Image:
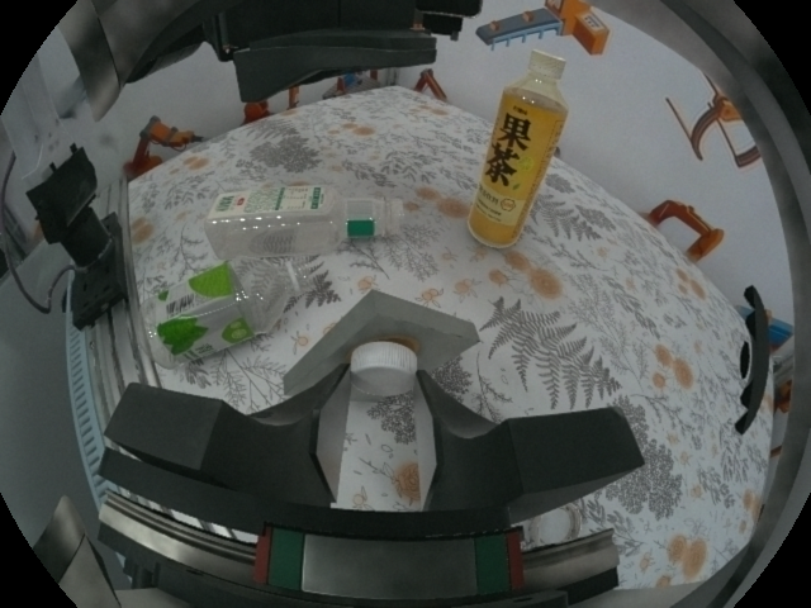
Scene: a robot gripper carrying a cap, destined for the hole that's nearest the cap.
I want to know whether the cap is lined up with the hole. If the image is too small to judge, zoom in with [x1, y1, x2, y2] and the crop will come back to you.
[330, 300, 460, 430]
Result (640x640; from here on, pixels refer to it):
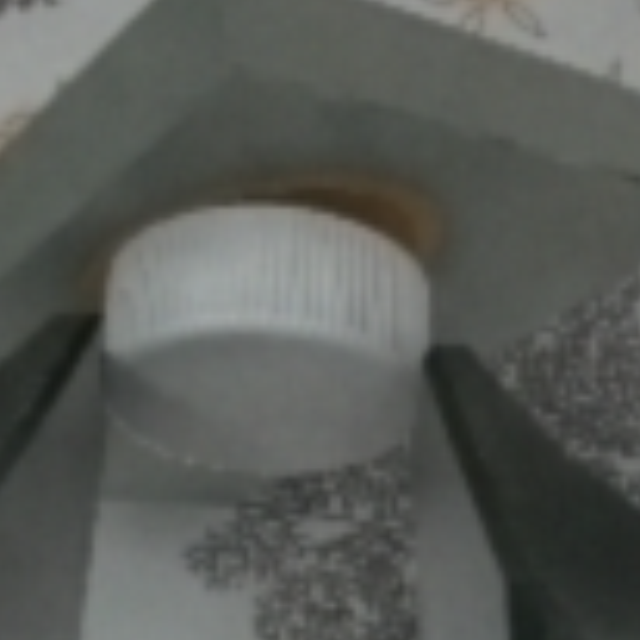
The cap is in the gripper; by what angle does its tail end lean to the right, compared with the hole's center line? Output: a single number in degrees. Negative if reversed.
-13
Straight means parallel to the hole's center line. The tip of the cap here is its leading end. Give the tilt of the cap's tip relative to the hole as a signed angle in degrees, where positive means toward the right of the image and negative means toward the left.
+13°
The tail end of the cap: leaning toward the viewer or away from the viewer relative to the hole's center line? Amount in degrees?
8° toward
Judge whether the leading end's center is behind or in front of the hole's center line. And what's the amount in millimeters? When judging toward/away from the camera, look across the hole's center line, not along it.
3.2 mm in front
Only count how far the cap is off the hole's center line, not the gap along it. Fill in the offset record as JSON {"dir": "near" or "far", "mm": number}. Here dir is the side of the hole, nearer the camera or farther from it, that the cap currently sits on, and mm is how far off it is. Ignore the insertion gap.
{"dir": "near", "mm": 3.2}
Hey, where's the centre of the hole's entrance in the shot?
[263, 268]
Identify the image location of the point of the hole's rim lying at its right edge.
[417, 236]
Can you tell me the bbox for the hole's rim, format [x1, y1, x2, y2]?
[106, 189, 417, 335]
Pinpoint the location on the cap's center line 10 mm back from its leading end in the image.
[263, 382]
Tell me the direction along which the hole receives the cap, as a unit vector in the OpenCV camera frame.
[-0.22, -0.81, 0.54]
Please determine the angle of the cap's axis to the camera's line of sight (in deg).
59
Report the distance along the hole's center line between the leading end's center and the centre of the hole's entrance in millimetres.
4.5 mm
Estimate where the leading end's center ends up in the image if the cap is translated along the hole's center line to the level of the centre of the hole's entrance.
[260, 256]
